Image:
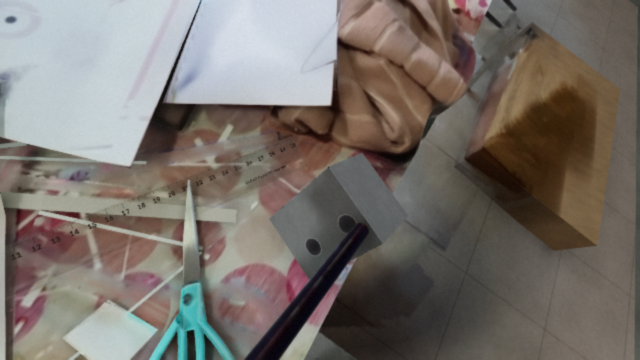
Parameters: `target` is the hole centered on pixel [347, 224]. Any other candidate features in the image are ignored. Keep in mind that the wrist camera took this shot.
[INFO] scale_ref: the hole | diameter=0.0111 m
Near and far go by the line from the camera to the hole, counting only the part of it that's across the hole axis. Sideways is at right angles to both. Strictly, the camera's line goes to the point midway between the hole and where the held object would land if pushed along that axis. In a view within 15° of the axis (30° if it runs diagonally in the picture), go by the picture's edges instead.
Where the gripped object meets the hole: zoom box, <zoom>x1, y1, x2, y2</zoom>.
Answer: <zoom>330, 180, 430, 280</zoom>
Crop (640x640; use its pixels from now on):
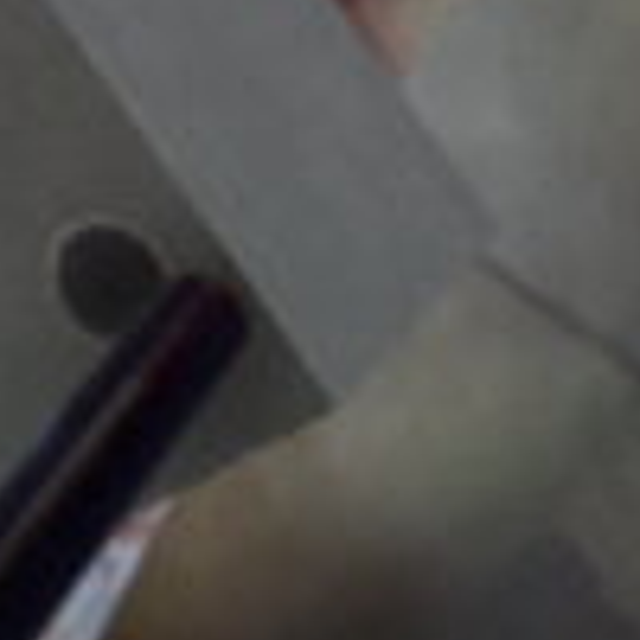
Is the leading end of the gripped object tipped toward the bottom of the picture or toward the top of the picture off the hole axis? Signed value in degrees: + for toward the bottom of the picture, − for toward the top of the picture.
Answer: -6.6
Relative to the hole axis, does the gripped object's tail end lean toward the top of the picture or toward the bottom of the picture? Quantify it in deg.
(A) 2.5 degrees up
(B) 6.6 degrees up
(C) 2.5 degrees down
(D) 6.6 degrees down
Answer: D
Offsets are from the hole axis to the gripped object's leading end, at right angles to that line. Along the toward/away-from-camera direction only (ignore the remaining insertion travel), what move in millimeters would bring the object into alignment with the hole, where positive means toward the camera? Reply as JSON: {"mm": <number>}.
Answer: {"mm": -8.5}
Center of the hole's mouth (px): (110, 284)
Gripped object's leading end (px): (202, 318)
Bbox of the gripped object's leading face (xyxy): [155, 271, 251, 363]
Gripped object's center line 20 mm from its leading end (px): (99, 452)
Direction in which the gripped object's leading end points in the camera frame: [0.48, -0.35, 0.80]
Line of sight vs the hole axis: 36.5 degrees
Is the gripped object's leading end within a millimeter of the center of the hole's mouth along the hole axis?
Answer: No
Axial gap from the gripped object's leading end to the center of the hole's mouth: 0.48 cm
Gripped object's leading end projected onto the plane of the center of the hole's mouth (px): (228, 295)
